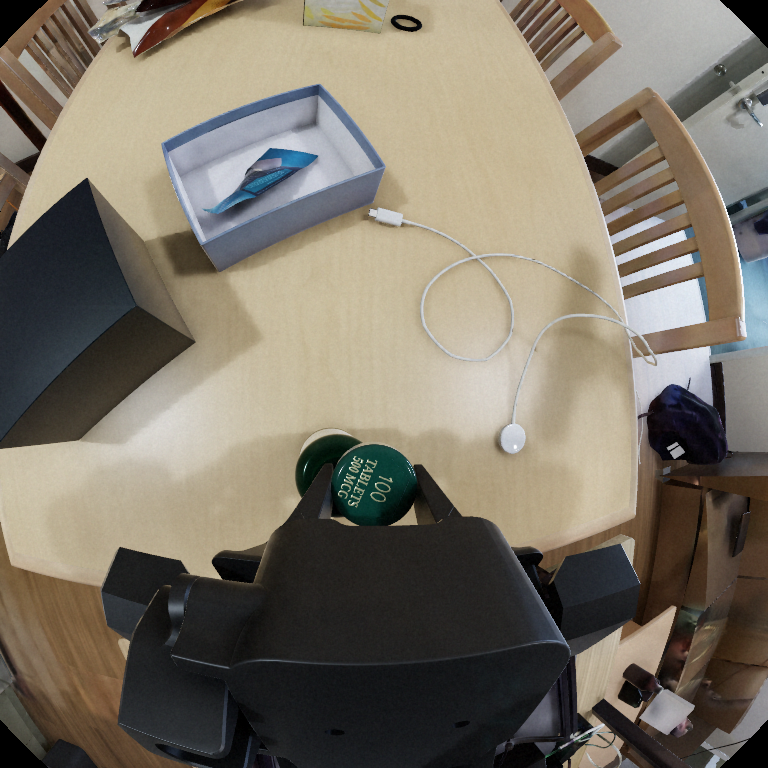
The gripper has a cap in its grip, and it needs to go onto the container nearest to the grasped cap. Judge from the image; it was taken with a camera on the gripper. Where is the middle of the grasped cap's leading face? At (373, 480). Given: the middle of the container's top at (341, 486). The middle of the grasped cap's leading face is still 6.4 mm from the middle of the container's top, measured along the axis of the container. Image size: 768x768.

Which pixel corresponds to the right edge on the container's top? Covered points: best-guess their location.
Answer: (371, 485)
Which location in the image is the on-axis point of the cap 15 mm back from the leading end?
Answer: (374, 486)
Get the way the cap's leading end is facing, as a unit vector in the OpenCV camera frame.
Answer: [-0.07, 0.07, 1.00]
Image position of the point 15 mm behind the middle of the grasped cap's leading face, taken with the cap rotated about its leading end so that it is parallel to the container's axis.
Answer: (378, 486)
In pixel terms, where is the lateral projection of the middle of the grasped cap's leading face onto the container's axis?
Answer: (342, 488)
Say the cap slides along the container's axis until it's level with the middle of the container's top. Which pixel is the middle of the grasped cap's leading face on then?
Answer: (370, 477)
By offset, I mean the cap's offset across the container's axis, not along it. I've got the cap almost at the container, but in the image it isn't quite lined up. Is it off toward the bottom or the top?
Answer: top
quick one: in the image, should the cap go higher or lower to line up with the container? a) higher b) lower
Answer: b
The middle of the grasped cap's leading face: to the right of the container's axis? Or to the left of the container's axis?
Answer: right
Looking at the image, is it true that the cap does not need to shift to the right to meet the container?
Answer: Yes
